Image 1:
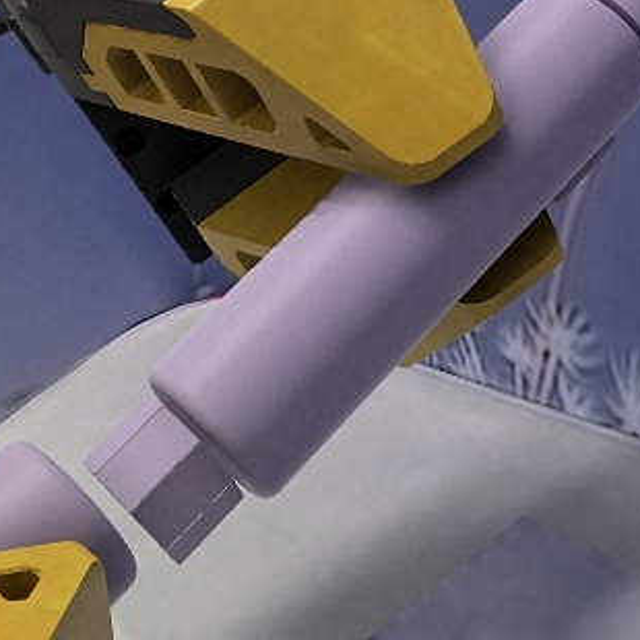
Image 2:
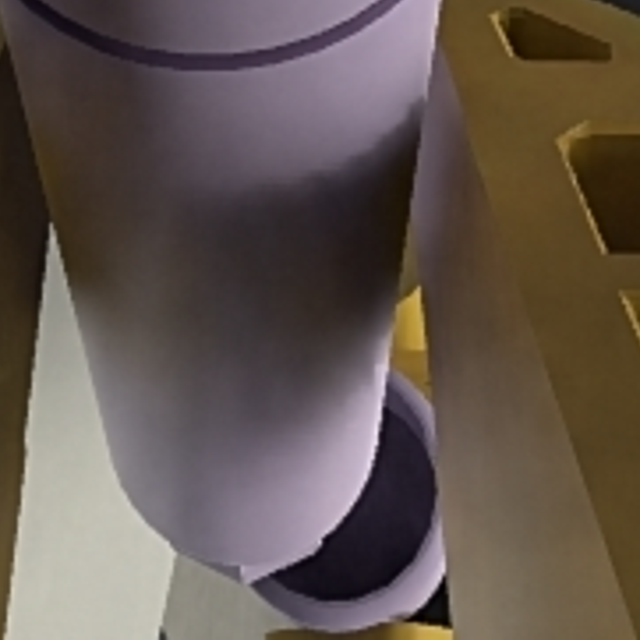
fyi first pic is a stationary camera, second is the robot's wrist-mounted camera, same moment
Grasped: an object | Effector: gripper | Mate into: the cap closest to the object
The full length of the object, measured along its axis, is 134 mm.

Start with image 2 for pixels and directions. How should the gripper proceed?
Swing the object's back end 6.7° left and 6.2° down in the image, pivoting on its leading end. Shift the object 7.0 mm right. Then guide it straight in.
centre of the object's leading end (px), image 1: [129, 513]
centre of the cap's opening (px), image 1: [78, 503]
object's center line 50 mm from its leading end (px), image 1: [402, 232]
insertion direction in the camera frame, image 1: [-0.69, 0.60, -0.41]
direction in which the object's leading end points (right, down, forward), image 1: [-0.70, 0.66, -0.26]
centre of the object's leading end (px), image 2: [244, 470]
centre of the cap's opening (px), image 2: [330, 478]
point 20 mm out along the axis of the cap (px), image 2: [307, 430]
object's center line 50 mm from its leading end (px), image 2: [232, 223]
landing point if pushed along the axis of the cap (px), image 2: [251, 479]
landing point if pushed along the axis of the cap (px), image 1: [103, 540]
